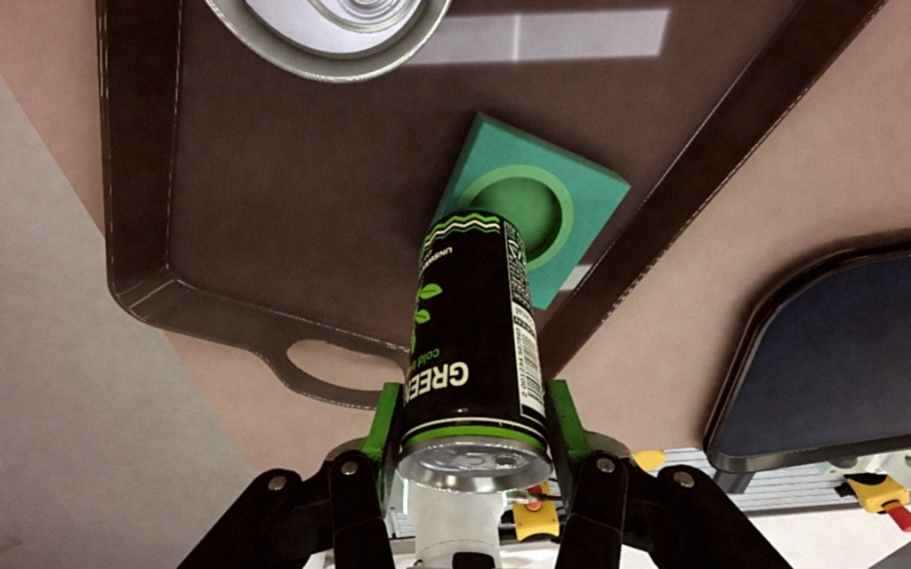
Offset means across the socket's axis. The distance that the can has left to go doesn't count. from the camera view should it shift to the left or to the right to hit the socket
to the right

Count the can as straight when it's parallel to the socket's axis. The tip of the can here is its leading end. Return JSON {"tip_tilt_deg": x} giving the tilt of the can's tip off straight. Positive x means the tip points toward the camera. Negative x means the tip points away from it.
{"tip_tilt_deg": 10}

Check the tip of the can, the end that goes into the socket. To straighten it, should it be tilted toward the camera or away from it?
Away from it

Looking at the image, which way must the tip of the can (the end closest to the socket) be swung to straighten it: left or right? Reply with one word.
left
